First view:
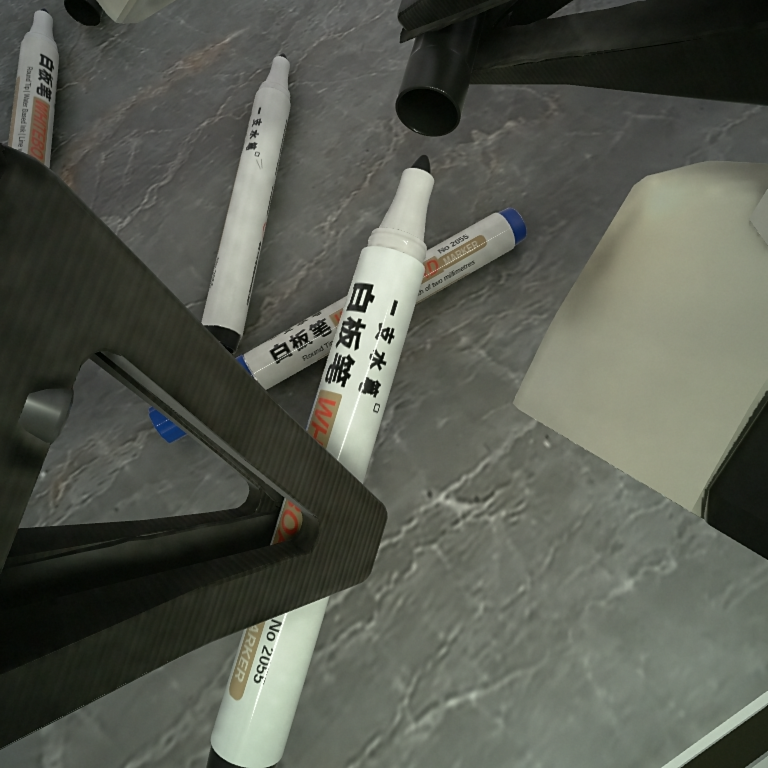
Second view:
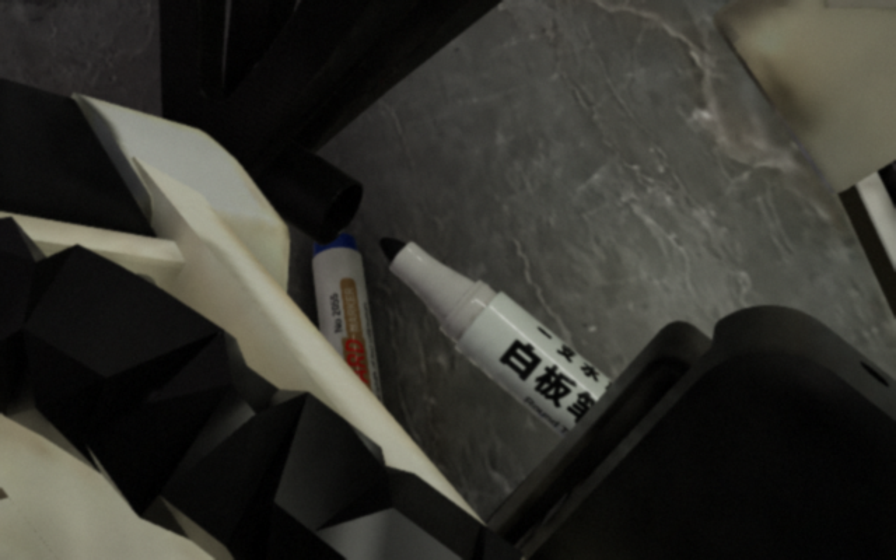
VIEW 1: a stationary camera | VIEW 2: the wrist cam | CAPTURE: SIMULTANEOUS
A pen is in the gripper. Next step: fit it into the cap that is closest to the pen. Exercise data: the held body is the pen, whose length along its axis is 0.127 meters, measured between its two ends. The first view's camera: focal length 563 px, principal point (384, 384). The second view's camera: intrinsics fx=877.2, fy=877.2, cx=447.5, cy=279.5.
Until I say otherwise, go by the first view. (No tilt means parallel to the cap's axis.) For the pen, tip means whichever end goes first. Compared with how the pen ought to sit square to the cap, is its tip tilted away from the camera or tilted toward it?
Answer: Toward it
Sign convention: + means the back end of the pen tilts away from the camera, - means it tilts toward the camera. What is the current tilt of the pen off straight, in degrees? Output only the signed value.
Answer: +9
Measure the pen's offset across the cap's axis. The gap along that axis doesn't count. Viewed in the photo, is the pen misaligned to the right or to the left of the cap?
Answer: Right
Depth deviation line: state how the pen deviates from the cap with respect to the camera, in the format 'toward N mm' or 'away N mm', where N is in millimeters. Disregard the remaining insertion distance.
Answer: away 2.3 mm
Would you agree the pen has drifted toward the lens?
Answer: No
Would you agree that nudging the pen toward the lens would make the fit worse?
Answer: No
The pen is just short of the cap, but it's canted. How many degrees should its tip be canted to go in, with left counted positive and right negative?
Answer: +2°
